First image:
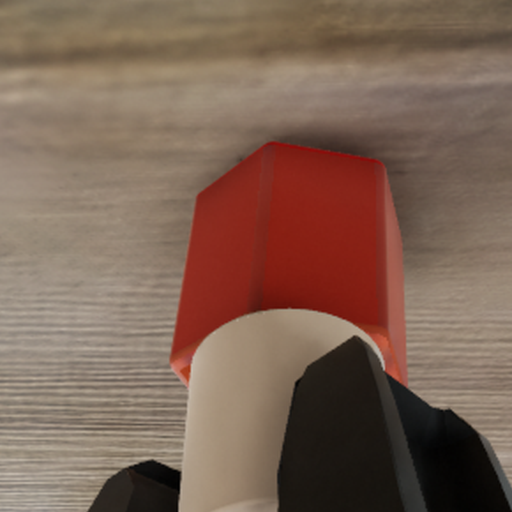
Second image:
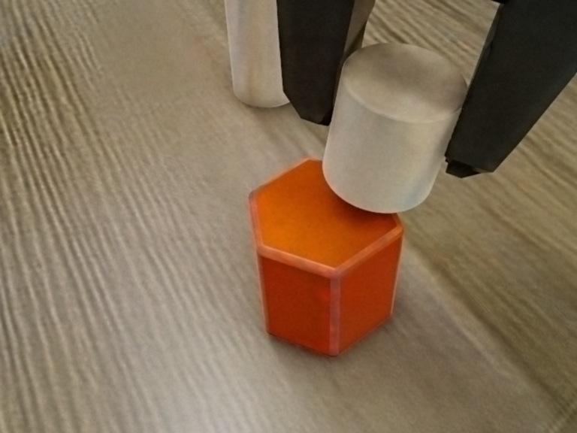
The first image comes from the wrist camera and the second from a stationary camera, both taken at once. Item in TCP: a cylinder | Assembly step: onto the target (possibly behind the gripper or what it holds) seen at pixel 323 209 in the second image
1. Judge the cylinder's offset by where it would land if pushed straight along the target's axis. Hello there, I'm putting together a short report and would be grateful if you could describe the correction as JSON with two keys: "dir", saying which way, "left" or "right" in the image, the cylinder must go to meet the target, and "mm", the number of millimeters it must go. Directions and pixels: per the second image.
{"dir": "left", "mm": 13}
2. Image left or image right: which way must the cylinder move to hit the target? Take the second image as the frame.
Image left
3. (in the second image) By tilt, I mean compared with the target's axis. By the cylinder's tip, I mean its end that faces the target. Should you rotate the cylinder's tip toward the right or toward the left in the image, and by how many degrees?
Toward the right, 8°
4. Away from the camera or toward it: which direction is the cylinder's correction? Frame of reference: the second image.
Toward the camera.
